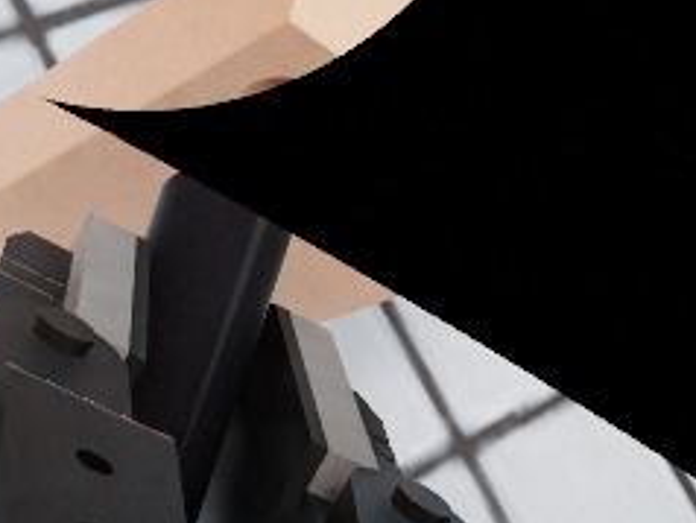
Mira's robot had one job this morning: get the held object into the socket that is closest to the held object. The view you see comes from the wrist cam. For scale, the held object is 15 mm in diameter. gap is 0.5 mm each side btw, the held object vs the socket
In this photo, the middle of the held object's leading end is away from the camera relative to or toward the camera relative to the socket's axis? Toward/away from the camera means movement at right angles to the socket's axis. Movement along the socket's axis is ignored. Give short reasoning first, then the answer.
Leading end at [226, 211], socket at [306, 122]
Gap along the axis ≈ 12.0 mm
Pushed straight in, it lands at [256, 122]
Its miss has a component of 15.2 px away from the camera
Scale that way ≈ 4.89 px/mm
Offset = 15.2 / 4.89 = 3.1 mm
Answer: away

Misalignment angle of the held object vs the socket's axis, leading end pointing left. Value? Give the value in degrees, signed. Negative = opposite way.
0

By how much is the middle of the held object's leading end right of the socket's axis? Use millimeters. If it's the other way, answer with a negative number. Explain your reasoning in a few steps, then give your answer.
Leading end at [226, 211], socket at [306, 122]
Gap along the axis ≈ 12.0 mm
Pushed straight in, it lands at [256, 122]
Its miss has a component of 47.4 px left
Scale that way ≈ 9.02 px/mm
Offset = 47.4 / 9.02 = 5.3 mm
Answer: -5.3

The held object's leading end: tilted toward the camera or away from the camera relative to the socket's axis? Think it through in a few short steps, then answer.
If it were straight, the held object would be seen about 61° from end-on
It's seen about 55° from end-on
Its rear end leans 61 - 55 = 6° toward the camera, so its leading end points away from the camera
Answer: away
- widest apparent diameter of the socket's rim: 146 px
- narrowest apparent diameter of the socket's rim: 79 px
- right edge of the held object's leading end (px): [292, 233]
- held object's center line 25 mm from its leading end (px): [158, 411]
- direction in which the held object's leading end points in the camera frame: [0.27, -0.69, 0.67]
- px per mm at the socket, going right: 9.1
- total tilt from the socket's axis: 6°
